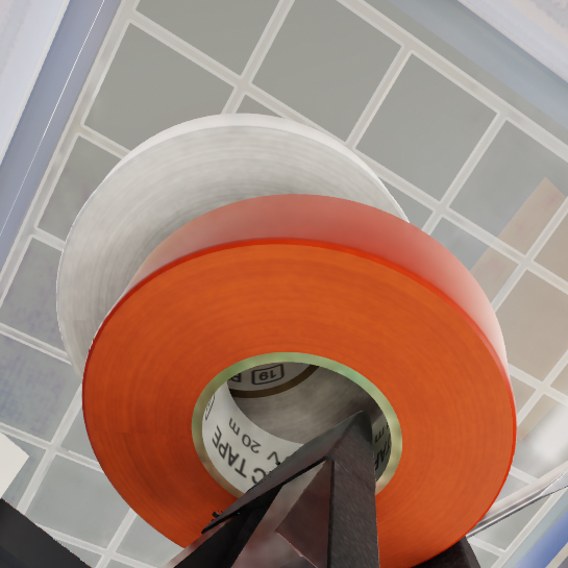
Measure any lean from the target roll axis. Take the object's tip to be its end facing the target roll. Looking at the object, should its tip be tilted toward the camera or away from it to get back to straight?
away

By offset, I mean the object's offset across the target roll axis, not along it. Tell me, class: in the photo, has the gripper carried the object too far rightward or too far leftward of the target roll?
It has carried it too far rightward.

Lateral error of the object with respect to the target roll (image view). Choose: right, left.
Right

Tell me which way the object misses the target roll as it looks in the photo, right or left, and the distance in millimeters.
Right, 10.5 millimeters

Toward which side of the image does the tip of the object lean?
Right

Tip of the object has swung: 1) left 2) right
2

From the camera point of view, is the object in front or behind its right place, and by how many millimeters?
Behind, 8.8 mm

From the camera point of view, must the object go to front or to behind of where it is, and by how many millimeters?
To front, 8.8 mm
